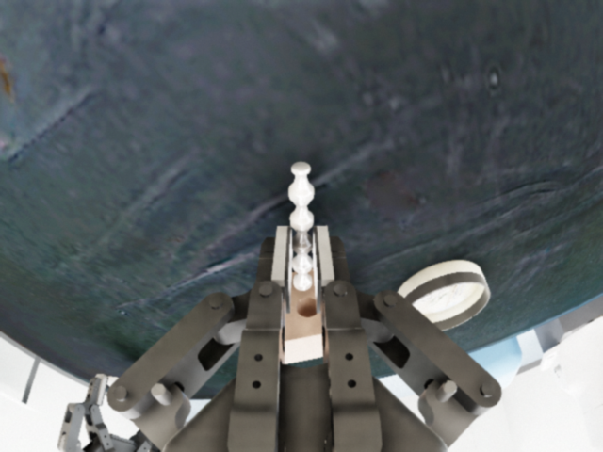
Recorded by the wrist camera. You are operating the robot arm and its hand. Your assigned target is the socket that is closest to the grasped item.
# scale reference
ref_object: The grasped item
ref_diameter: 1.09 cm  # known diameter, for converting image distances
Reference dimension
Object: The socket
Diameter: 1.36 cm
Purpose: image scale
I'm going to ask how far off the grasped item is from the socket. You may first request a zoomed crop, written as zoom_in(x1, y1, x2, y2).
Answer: zoom_in(250, 230, 350, 330)
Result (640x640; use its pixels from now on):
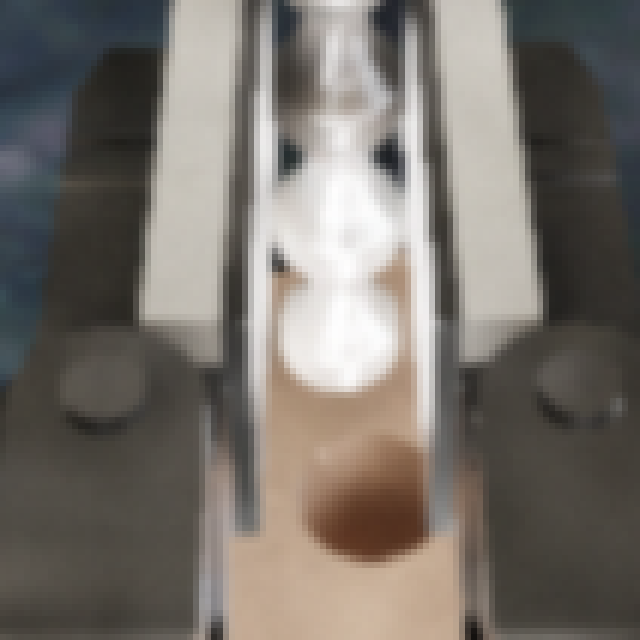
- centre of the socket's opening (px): (371, 496)
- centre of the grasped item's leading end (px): (340, 344)
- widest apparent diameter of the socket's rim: 151 px
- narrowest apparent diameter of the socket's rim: 127 px
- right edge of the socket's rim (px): (447, 497)
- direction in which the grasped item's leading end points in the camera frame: [0.01, 0.73, 0.69]
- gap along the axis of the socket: 5.1 mm
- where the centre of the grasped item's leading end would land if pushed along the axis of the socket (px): (339, 375)

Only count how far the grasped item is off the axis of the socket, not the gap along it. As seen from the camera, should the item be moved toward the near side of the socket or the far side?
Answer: near

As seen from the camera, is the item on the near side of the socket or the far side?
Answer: far

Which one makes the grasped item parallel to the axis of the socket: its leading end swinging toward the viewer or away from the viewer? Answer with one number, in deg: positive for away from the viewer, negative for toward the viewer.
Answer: 0
